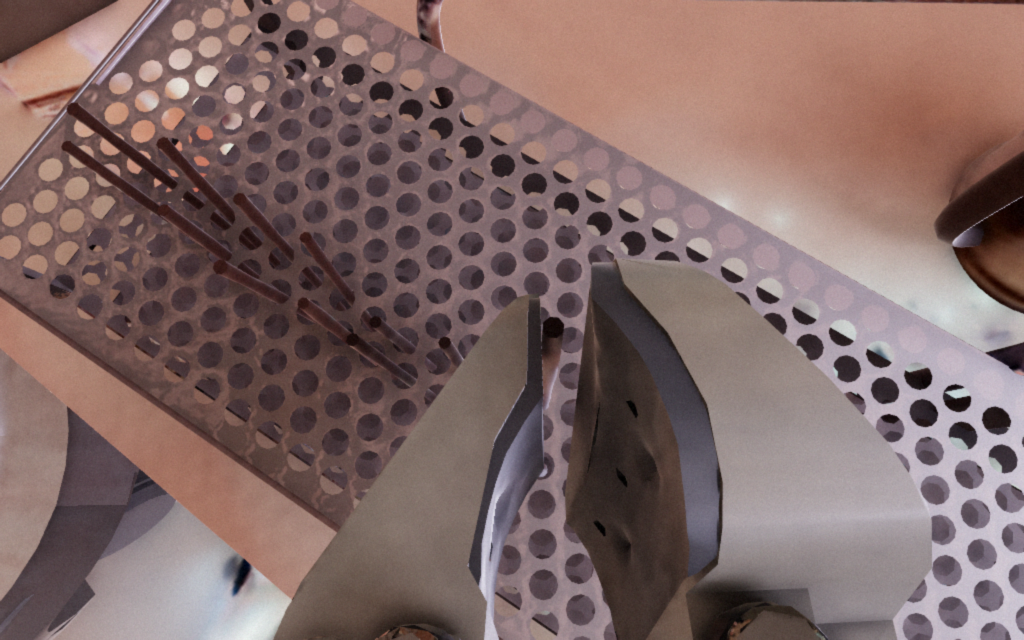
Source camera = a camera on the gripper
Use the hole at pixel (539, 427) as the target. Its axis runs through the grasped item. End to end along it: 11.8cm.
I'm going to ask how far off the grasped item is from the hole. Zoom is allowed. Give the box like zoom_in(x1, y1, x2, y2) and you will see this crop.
zoom_in(490, 350, 600, 460)
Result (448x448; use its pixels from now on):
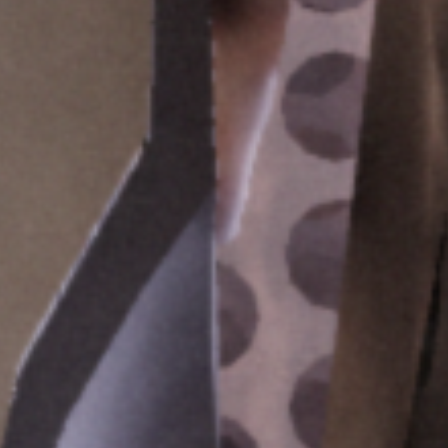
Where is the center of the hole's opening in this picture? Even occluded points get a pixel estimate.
(202, 316)
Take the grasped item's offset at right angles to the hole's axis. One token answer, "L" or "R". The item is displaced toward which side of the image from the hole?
R
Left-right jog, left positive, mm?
1 mm
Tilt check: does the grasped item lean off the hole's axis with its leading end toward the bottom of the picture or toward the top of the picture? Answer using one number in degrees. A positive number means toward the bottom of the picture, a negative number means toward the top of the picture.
-1.6
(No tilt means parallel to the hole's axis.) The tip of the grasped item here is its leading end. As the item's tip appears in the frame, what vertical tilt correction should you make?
Tip tilted down
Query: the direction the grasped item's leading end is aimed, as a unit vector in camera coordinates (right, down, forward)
[0.03, 0.20, 0.98]
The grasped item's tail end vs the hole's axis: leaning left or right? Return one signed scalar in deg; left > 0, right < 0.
-0.3
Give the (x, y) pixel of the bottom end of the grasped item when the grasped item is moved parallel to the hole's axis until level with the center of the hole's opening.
(216, 229)
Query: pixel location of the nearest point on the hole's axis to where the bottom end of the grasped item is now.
(203, 311)
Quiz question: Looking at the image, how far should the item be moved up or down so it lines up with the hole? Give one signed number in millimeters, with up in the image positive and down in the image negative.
-6 mm
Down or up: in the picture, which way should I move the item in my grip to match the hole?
down
